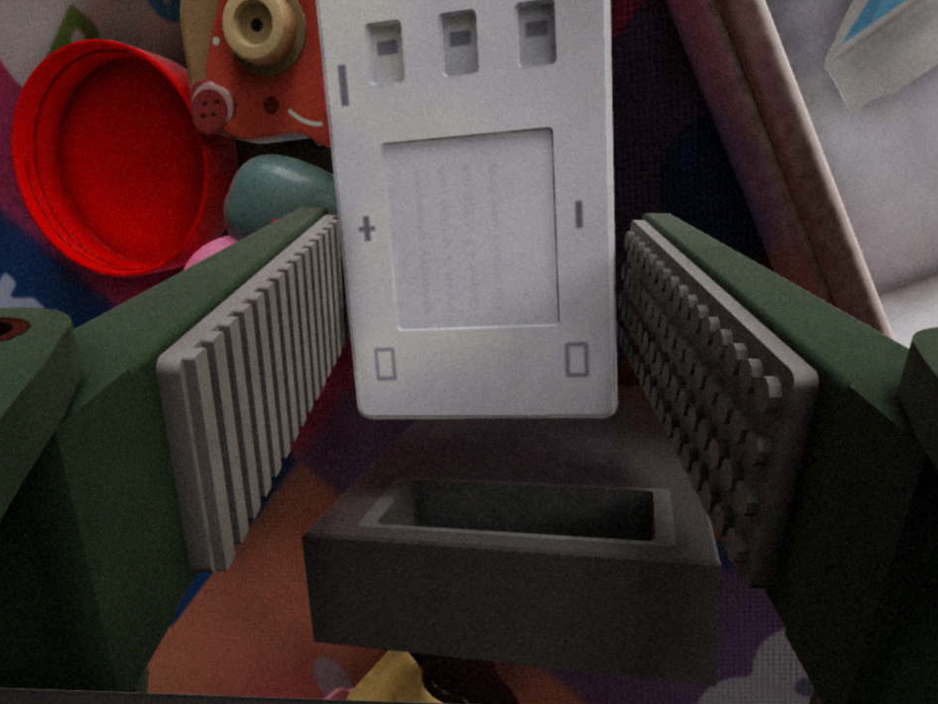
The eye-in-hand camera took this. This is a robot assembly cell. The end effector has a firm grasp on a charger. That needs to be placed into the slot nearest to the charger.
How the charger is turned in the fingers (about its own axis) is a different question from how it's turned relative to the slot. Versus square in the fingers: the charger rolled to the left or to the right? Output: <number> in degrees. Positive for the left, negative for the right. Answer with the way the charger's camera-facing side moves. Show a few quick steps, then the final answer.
Across its leading end, its midline runs from (375, 407) to (616, 405)
Square in the fingers, that would run from (369, 413) to (614, 399)
So it's rolled about 10° to the left
Final answer: 10

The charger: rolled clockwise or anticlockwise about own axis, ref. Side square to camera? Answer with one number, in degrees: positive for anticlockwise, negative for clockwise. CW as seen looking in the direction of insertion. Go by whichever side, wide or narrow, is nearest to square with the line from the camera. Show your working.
Across its leading end, its midline runs from (375, 407) to (616, 405)
Square to the camera, that would run from (369, 413) to (614, 399)
So it's rolled about 11° clockwise
Final answer: -11

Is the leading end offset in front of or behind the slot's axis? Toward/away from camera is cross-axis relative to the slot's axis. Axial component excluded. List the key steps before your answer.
Leading end at (491, 406), slot at (518, 506)
Gap along the axis ≈ 16.1 mm
Pushed straight in, it lands at (494, 489)
Its miss has a component of 18.0 px away from the viewer
Scale that way ≈ 2.3 px/mm
Offset = 18.0 / 2.3 = 7.8 mm
Final answer: Behind

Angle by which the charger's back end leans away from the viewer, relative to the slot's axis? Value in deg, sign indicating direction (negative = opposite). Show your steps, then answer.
Leading end at (491, 406)
50 mm back along its center line: (473, 112)
If it were straight, that would be at (478, 110)
The difference has a component of 0.8 px away from the viewer
At about 0.79 px/mm, that's 0.8 / 0.79 = 1.0 mm
Its back end leans asin(1.0 / 50) = 1° that way, so its leading end points toward the viewer
Final answer: 1

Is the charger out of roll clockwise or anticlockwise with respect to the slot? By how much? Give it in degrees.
Anticlockwise, 2 deg

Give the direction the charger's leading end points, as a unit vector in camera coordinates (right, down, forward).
[0.07, 0.97, 0.22]

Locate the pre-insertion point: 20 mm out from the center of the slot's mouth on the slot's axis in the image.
(514, 396)

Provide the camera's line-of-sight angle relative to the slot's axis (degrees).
65 deg

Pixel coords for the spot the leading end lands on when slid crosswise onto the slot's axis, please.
(515, 418)
